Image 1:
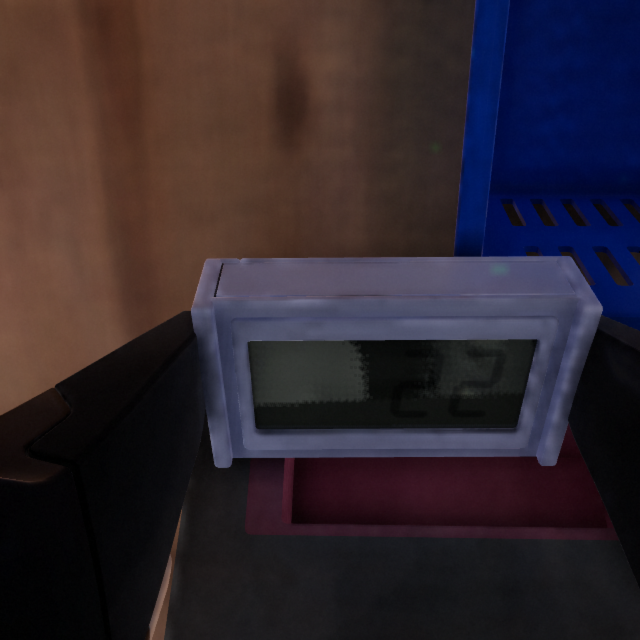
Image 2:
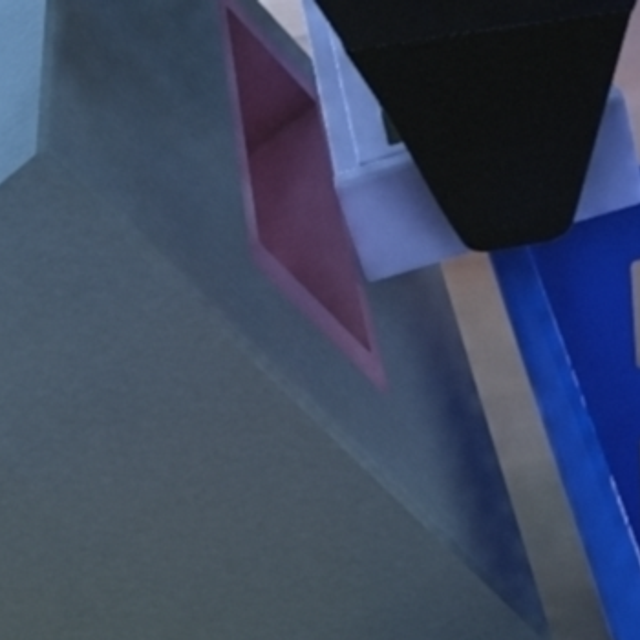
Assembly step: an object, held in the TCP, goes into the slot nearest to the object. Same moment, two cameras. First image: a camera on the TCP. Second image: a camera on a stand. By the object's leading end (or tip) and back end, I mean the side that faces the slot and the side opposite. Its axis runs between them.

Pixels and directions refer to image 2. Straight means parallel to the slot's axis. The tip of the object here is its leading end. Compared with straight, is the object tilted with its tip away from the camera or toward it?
It's tilted with its tip toward the camera.
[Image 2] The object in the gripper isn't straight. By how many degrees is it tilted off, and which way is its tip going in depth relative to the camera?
9°, tip toward the camera
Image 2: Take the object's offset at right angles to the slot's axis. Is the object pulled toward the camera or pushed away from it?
pushed
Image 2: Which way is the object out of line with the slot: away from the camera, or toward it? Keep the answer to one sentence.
It is out of line away from the camera.
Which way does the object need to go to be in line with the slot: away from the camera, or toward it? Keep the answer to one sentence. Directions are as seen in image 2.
It needs to go toward the camera.
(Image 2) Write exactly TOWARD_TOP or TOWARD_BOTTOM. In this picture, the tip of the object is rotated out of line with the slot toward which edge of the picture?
TOWARD_TOP
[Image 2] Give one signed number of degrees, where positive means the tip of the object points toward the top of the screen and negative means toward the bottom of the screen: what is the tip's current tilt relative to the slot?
20
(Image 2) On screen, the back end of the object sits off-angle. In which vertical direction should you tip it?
Up
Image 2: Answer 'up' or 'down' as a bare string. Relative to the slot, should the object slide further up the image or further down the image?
down
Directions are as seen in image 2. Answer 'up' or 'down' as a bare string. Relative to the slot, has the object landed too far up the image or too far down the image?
up
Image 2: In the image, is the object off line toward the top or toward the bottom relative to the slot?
Toward the top
